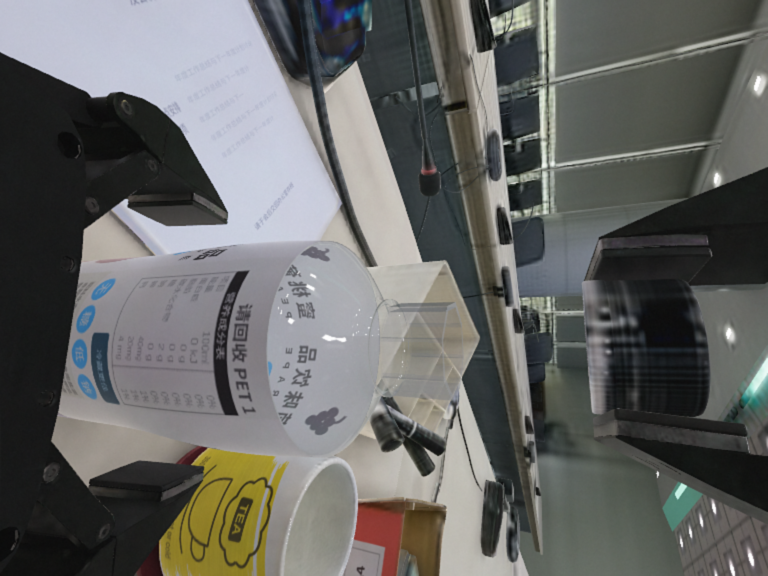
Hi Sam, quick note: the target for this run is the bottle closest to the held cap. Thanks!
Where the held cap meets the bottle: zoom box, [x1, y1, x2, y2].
[388, 150, 768, 530]
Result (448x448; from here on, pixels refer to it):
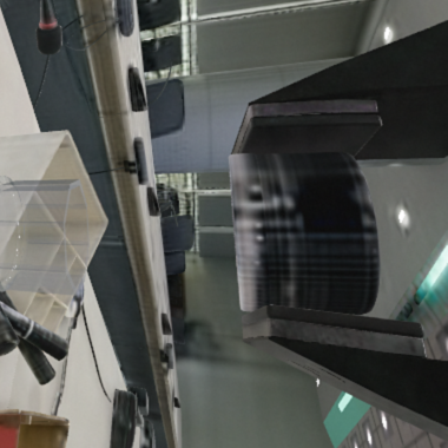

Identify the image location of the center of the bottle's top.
(77, 234)

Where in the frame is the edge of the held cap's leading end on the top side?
(228, 155)

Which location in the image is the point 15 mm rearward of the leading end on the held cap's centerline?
(322, 231)

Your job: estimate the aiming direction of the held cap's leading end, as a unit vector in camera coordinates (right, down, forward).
[-0.89, 0.07, 0.46]

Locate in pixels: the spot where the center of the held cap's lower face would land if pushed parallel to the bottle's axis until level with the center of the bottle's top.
(81, 227)

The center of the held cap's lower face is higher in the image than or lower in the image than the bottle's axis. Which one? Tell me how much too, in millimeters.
1.6 mm higher

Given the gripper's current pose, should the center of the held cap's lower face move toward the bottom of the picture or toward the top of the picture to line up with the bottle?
down

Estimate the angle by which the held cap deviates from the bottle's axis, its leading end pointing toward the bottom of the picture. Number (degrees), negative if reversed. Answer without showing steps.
1

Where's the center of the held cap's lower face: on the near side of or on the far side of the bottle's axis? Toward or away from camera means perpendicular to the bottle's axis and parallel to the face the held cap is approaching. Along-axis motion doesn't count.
far side

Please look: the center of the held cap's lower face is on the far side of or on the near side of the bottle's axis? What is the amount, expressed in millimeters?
3.6 mm to the far side

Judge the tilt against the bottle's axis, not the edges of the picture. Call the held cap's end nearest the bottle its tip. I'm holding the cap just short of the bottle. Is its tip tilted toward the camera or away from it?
Away from the camera.

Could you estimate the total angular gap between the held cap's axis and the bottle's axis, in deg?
5
